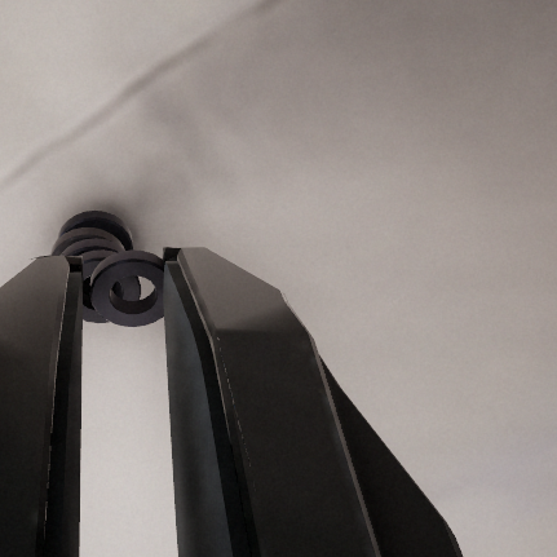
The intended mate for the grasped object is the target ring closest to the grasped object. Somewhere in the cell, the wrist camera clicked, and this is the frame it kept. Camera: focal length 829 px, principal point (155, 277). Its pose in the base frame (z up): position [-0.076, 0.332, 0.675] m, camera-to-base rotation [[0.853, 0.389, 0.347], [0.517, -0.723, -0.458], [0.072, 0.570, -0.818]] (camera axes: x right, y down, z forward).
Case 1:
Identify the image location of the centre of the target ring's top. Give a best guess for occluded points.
(100, 292)

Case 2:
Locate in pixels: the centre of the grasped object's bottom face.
(132, 283)

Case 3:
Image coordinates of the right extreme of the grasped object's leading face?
(175, 281)

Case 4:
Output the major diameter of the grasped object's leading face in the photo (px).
86 px

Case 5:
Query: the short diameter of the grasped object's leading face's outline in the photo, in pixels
68 px

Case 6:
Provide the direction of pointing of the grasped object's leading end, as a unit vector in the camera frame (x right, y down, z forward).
[-0.05, -0.60, 0.80]

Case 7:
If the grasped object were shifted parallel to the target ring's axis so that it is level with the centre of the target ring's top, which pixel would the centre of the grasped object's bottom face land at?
(131, 266)

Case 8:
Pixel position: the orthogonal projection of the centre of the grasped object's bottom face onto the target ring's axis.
(101, 309)

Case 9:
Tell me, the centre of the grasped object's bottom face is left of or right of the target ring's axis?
right

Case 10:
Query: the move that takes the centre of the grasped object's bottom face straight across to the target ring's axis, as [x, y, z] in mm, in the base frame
[-1.3, -4.8, 0.0]

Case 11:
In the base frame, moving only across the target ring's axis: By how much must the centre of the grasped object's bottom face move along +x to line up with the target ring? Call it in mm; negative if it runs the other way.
-1.3

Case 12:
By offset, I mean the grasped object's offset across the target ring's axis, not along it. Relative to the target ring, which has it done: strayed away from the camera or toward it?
toward

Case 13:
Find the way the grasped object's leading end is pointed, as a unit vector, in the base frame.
[0.00, 0.04, -1.00]
